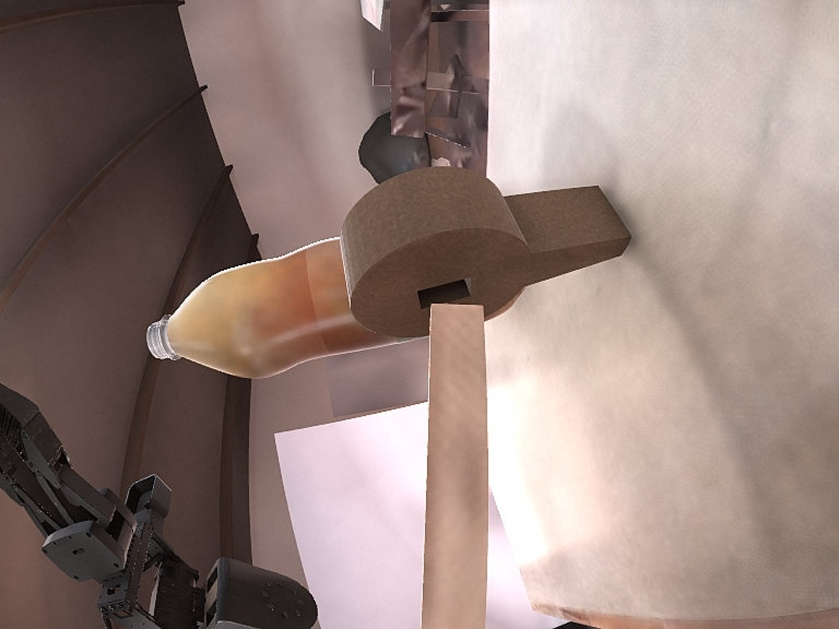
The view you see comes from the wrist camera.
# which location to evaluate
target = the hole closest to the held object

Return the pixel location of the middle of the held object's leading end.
(455, 312)
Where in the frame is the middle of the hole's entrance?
(445, 293)
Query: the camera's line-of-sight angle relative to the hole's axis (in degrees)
61
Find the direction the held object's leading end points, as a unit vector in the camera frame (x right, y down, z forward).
[0.03, -0.87, 0.48]
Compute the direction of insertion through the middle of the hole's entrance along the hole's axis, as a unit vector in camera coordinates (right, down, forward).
[-0.23, -0.86, 0.46]
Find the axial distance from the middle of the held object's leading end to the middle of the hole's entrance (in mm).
15.2
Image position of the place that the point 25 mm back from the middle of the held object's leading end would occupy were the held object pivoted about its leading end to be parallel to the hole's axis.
(475, 373)
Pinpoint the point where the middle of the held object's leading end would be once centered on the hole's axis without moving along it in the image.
(455, 325)
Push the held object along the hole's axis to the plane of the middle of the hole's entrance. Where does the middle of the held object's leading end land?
(445, 279)
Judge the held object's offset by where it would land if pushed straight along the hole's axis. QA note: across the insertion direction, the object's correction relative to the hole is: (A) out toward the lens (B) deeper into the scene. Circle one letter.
B
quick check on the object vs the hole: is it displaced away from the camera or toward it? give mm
toward the camera, 10.8 mm
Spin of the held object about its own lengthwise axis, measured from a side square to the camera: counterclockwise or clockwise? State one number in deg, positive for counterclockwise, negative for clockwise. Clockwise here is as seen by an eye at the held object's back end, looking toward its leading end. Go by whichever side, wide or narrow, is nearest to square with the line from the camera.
-6
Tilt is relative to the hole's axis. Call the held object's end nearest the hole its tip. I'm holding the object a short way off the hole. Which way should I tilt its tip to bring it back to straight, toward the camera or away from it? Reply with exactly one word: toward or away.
toward
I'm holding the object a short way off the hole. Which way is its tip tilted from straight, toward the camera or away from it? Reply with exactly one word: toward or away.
away
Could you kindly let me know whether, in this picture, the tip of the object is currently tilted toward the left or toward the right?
The tip is tilted toward the right.
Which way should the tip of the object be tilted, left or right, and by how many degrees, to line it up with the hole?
Left, 15 degrees
